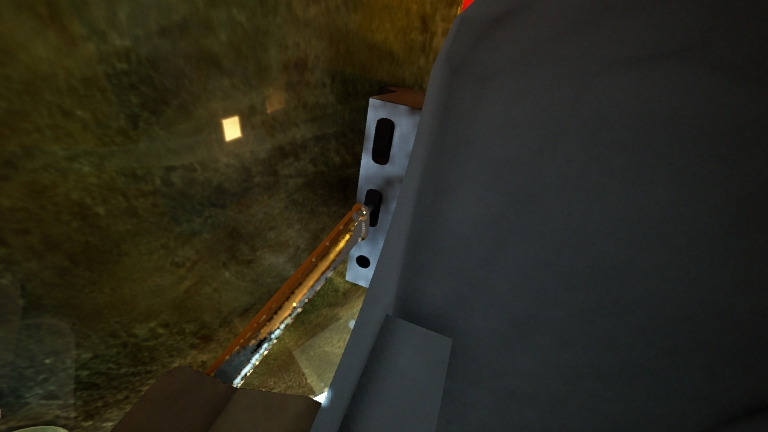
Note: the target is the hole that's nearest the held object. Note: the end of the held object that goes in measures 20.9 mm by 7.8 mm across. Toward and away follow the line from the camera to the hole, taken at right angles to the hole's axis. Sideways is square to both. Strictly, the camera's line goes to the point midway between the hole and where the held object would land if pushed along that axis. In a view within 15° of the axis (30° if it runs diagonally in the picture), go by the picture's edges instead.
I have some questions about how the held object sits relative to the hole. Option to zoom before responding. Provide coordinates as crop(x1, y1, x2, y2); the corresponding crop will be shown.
crop(250, 130, 460, 340)
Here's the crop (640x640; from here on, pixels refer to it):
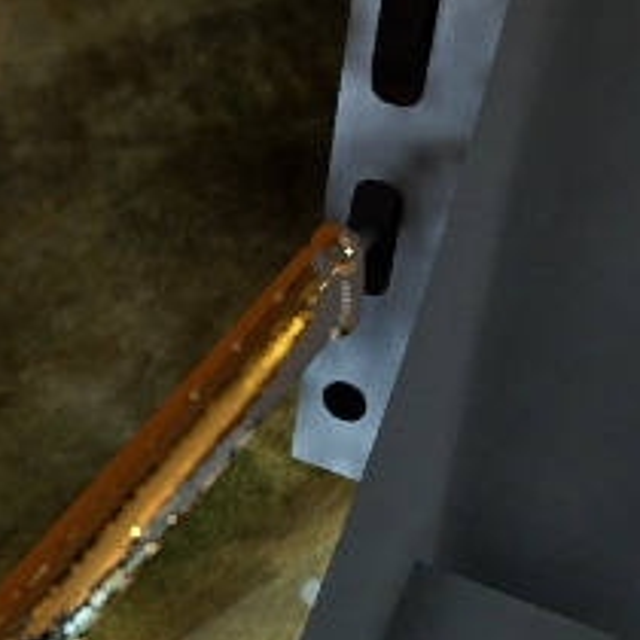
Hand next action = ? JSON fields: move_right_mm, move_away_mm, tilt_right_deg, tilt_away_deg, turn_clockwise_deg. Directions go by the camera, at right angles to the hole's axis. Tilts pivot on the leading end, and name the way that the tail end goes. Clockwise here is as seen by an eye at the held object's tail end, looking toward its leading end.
{"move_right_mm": -0.2, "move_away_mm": 0.3, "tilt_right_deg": 0, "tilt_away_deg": -14, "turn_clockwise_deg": 2}
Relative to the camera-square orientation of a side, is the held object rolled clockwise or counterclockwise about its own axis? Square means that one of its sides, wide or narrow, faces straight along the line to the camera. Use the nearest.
Counterclockwise
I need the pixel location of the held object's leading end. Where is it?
[346, 268]
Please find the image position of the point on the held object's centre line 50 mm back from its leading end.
[152, 496]
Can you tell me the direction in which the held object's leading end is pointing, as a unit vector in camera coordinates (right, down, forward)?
[0.43, -0.55, 0.72]
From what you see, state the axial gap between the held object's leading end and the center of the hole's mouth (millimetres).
12.5 mm
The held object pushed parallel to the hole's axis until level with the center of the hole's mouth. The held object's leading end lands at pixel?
[372, 238]
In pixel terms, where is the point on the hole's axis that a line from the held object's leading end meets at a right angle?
[345, 269]
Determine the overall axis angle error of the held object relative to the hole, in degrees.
14 degrees
